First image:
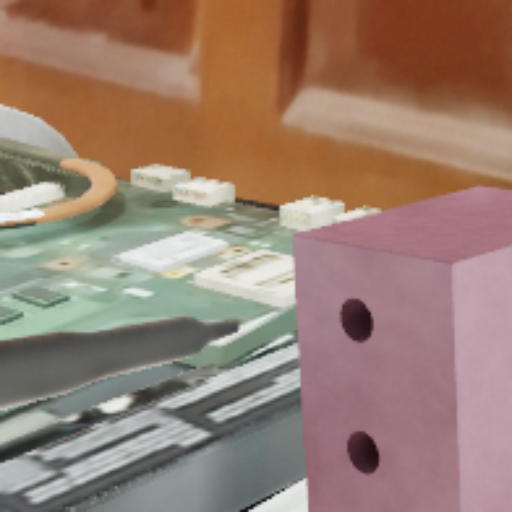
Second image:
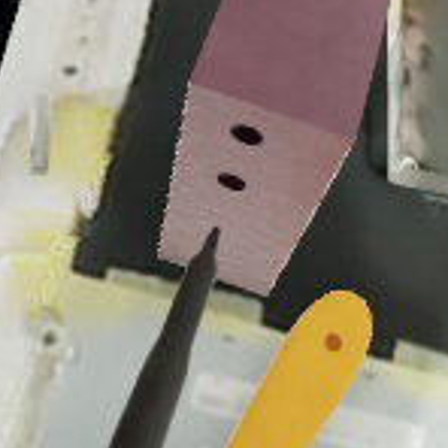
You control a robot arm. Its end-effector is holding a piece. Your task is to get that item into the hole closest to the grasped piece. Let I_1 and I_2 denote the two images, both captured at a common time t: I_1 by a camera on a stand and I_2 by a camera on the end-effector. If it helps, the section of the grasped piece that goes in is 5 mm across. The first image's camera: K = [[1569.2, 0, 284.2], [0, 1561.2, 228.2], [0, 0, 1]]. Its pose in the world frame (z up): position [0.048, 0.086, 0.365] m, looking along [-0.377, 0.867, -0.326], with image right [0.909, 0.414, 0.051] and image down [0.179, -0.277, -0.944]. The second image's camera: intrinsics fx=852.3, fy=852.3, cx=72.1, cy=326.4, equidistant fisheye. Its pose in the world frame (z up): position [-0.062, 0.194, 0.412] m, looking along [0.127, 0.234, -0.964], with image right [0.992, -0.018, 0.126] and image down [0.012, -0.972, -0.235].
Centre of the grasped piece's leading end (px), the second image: [216, 228]
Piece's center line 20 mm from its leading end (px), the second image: [175, 343]
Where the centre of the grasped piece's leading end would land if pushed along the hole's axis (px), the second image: [253, 124]
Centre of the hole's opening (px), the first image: [356, 320]
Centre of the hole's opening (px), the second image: [246, 135]
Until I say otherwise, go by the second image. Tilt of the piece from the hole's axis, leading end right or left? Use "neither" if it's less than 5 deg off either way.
neither
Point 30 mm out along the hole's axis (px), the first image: [169, 379]
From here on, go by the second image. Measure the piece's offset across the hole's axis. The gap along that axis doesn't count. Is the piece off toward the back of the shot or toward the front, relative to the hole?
Toward the front
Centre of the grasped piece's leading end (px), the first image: [235, 326]
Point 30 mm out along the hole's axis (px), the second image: [190, 293]
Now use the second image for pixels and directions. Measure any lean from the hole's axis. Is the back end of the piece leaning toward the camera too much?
Yes
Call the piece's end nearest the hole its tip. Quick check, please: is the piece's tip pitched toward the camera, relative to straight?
No
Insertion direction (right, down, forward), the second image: [0.37, -0.89, 0.26]
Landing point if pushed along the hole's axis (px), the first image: [357, 290]
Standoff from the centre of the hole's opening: 20.2 mm
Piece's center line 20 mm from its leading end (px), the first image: [95, 355]
